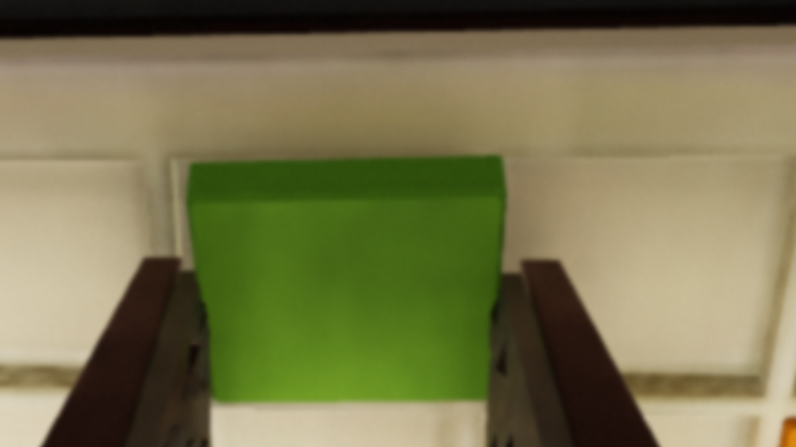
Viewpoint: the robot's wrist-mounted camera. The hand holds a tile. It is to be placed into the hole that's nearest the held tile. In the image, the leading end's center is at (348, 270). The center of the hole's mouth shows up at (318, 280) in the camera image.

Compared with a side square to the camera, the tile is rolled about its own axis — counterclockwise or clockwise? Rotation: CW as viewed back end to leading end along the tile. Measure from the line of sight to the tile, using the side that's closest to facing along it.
counterclockwise
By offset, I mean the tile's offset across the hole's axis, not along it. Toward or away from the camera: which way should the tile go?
Away from the camera
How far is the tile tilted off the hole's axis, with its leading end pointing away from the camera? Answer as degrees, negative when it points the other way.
-12
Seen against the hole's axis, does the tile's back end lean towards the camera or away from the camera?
away
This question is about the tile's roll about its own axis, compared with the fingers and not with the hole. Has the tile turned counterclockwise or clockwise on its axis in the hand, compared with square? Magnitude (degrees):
2° counterclockwise
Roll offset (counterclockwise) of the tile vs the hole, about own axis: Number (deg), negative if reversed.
2
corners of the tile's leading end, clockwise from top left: (188, 162), (504, 155), (490, 366), (214, 369)
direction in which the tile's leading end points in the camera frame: [0.06, -0.72, 0.69]
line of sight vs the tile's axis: 45°
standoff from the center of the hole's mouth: 5.1 mm
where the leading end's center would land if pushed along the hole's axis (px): (349, 239)
